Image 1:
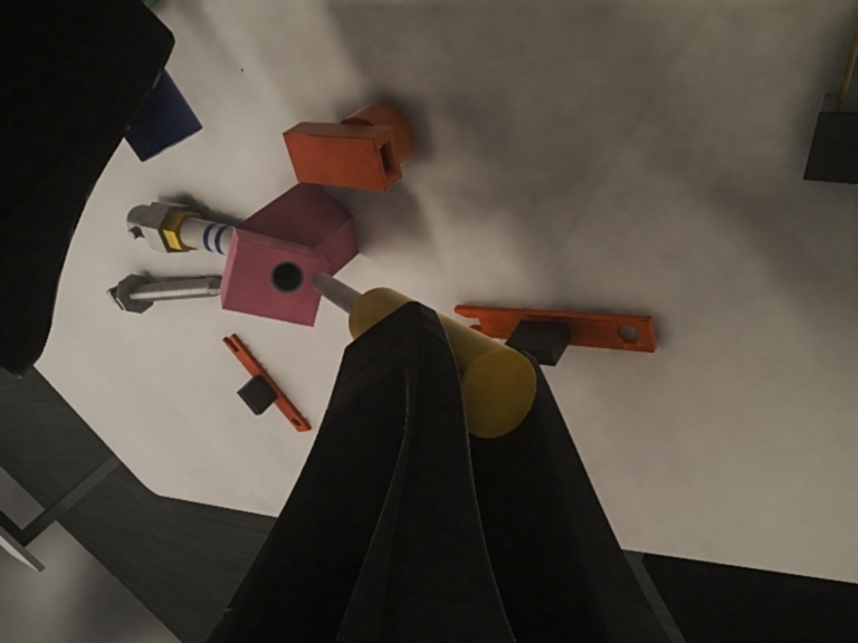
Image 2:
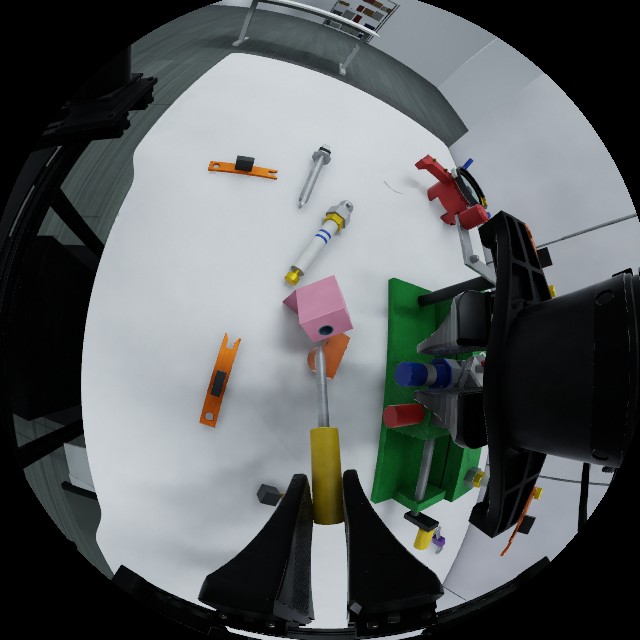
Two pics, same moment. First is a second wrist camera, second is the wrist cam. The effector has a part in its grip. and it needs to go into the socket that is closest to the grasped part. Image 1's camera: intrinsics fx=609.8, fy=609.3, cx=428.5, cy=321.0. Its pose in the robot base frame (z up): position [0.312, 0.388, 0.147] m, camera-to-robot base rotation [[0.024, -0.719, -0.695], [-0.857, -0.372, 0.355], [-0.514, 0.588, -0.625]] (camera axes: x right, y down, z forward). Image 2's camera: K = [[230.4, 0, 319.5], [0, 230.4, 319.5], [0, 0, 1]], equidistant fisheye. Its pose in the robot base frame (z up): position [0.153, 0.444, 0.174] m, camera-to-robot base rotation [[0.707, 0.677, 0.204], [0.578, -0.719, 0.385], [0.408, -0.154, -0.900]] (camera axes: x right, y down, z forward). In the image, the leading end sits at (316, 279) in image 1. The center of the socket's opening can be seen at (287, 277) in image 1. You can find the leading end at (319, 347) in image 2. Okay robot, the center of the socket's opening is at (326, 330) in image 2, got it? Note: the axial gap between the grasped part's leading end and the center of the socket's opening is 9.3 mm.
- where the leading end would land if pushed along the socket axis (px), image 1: (311, 273)
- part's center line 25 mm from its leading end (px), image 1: (342, 296)
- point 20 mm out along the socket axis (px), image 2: (331, 356)
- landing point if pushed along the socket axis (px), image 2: (317, 336)
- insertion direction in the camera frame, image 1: [-0.33, -0.25, 0.91]
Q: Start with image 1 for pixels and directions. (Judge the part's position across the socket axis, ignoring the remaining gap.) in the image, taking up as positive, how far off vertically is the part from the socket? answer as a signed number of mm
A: +0.6 mm
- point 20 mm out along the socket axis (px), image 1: (296, 290)
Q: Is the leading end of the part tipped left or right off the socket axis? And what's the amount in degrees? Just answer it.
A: 6.7° left
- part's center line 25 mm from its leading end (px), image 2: (321, 385)
